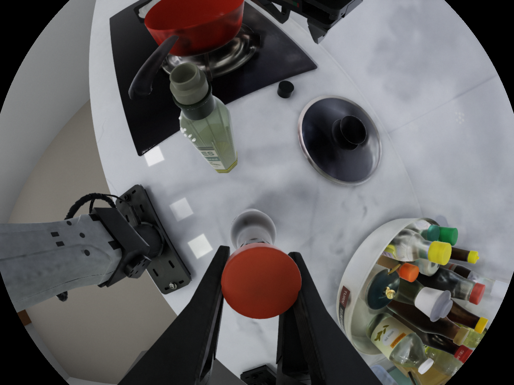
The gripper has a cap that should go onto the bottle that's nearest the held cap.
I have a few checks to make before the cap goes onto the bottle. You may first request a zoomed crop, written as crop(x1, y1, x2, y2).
crop(190, 200, 310, 320)
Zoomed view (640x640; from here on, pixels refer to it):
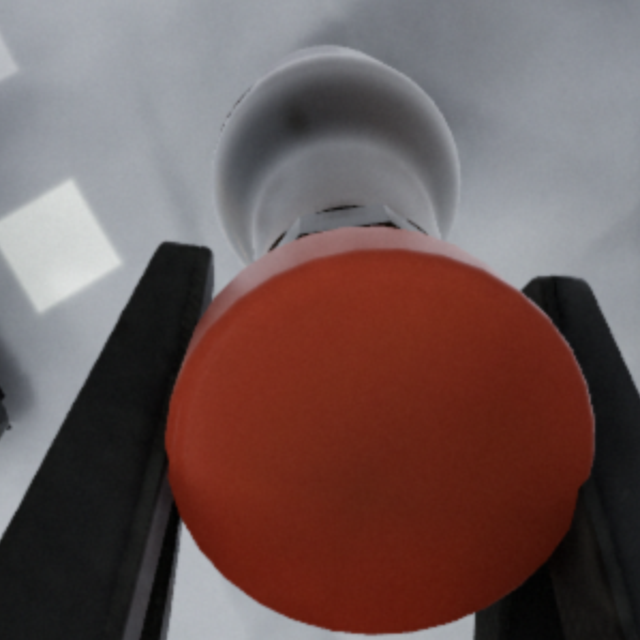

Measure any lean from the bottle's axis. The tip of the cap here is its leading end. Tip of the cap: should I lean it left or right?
Right.

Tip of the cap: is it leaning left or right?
Left.

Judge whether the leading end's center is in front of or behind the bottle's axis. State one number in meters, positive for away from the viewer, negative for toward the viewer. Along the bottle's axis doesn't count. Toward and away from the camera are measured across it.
-0.003

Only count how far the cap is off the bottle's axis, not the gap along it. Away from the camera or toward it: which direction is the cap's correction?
Away from the camera.

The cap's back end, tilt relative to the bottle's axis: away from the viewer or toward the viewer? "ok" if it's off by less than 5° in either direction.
ok

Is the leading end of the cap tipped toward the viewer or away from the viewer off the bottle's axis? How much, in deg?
3° away

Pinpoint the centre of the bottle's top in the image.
(360, 330)

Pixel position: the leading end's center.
(367, 400)

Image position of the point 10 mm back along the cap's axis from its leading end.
(381, 443)

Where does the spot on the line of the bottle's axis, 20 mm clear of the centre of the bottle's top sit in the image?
(372, 397)

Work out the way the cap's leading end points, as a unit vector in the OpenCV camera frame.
[-0.09, 0.12, 0.99]

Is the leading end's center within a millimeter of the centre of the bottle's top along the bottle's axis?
No

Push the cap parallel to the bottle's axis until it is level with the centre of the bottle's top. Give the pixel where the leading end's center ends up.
(352, 308)
